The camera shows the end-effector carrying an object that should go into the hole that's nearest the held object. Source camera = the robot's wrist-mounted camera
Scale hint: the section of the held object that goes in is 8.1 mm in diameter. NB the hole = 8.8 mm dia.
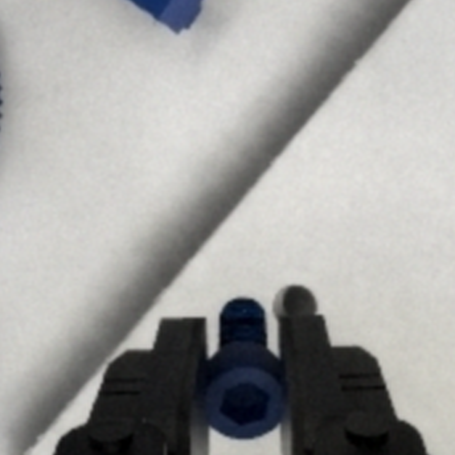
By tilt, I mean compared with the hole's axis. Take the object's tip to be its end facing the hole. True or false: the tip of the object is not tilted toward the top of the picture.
False
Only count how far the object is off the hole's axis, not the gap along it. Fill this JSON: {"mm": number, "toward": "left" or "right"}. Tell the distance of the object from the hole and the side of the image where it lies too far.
{"mm": 4, "toward": "left"}
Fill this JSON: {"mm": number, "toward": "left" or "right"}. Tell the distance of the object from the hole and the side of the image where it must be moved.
{"mm": 4, "toward": "right"}
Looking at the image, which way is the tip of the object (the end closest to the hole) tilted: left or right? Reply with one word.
left
